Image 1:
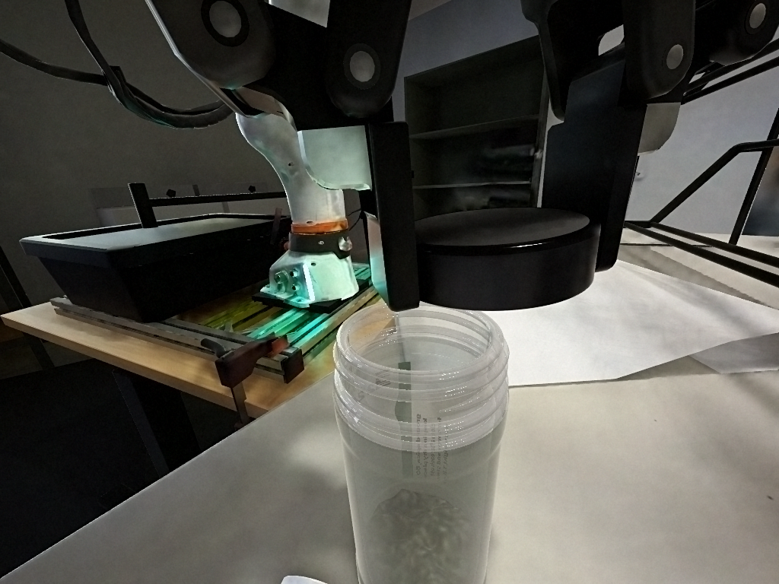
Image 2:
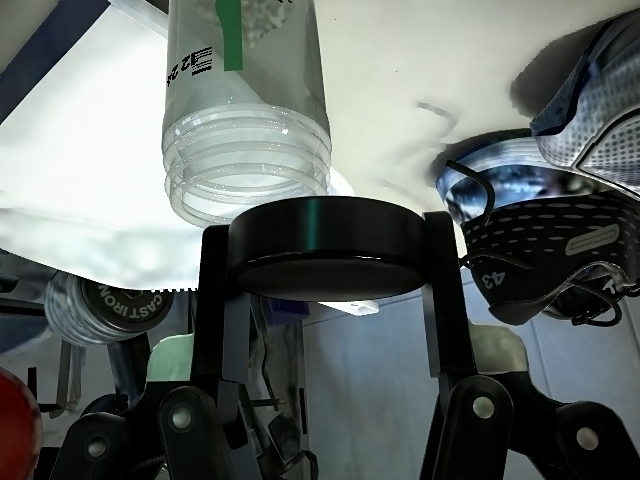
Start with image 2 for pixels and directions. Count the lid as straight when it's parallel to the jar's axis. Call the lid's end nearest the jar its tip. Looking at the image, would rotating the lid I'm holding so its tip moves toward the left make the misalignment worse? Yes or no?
No
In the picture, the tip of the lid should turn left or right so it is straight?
left
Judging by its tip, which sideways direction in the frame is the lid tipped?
Right
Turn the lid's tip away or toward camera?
away
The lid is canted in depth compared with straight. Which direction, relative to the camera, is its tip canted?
Toward the camera
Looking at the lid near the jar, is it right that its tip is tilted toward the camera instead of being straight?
Yes
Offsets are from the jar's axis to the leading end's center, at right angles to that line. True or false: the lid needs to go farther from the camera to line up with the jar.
True
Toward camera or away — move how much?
7 mm away from the camera.
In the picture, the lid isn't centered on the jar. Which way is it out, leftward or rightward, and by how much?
Rightward, 20 mm
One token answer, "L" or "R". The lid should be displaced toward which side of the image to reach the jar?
L
